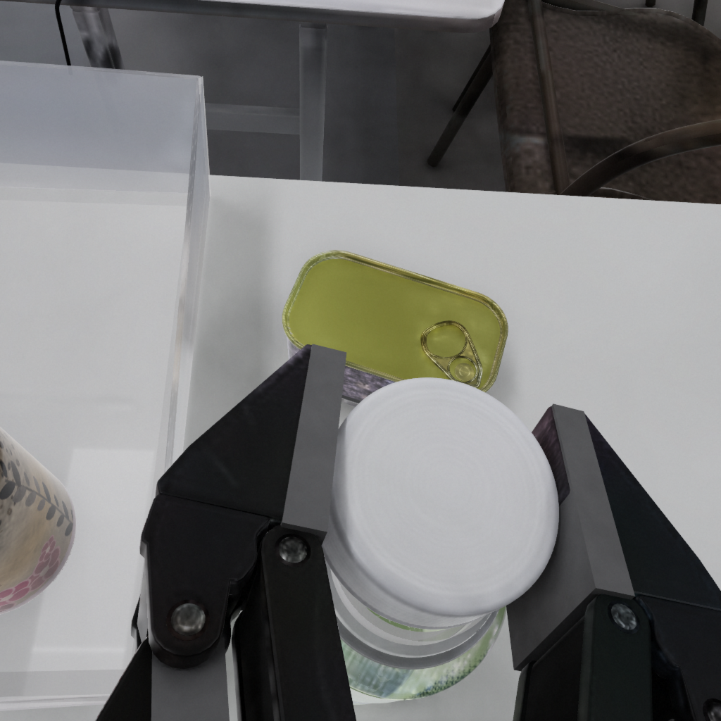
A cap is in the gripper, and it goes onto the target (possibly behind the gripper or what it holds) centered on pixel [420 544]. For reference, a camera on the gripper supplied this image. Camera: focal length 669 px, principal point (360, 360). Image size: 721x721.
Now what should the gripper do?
Tilt the cap's rear end 9° left, pivoting on its lower end. Move the cap 2.3 mm right and 2.5 mm toward the bottom of the picture. Then guide it straight on.

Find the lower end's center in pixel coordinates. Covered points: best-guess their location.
(424, 506)

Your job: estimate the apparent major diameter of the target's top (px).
186

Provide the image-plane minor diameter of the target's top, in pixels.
174

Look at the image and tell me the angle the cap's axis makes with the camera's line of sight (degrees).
25

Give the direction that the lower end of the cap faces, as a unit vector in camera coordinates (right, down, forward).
[-0.24, 0.47, 0.85]

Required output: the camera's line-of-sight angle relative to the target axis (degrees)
15

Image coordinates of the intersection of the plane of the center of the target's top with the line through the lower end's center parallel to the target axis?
(408, 531)

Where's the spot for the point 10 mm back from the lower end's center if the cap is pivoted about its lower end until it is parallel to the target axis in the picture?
(434, 490)

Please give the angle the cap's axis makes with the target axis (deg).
10
